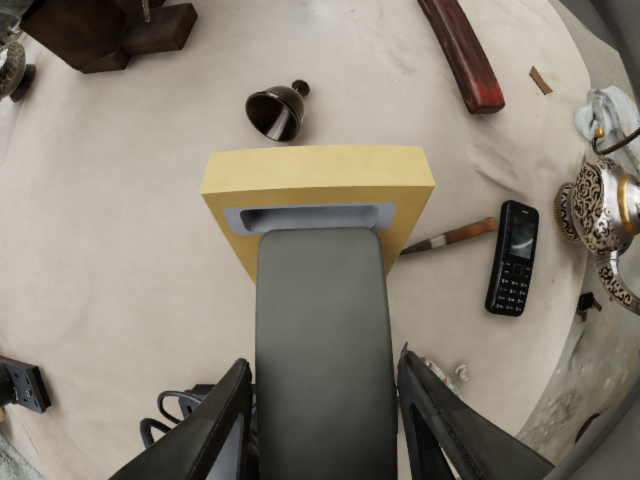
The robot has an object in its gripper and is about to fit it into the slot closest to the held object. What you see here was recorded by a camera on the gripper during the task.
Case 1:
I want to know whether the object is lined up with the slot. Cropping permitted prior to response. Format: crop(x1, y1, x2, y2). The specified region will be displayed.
crop(130, 90, 520, 480)
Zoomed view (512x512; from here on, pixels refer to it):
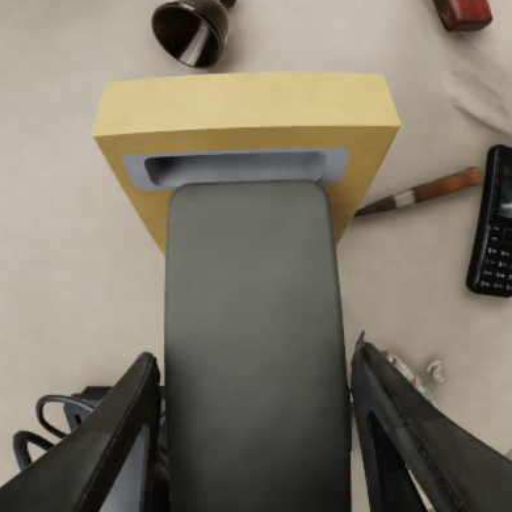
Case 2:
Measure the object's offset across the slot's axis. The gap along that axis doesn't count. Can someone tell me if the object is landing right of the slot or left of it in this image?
It's landing right of it.
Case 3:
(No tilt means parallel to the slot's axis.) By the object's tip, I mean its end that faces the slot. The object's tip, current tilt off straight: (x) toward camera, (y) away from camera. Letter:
x
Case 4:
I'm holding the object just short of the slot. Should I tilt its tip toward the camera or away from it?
Away from the camera.
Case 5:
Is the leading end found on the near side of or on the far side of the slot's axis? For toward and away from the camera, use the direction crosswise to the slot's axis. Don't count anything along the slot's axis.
Far side
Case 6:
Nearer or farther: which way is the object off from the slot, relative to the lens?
Farther
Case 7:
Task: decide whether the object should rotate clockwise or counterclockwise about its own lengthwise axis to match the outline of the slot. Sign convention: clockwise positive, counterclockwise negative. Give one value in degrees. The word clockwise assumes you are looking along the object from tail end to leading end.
0
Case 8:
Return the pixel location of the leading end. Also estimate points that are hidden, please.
(247,186)
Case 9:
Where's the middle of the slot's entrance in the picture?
(235,169)
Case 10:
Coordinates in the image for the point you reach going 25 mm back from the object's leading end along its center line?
(250,256)
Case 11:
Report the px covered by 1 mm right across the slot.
3.0
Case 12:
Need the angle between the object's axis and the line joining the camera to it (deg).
65
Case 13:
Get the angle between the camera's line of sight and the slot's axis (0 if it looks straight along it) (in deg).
57
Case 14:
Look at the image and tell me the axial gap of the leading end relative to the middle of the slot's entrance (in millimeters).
1.9
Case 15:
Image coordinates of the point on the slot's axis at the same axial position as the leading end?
(235,174)
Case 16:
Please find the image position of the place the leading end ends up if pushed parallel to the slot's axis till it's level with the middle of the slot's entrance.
(247,181)
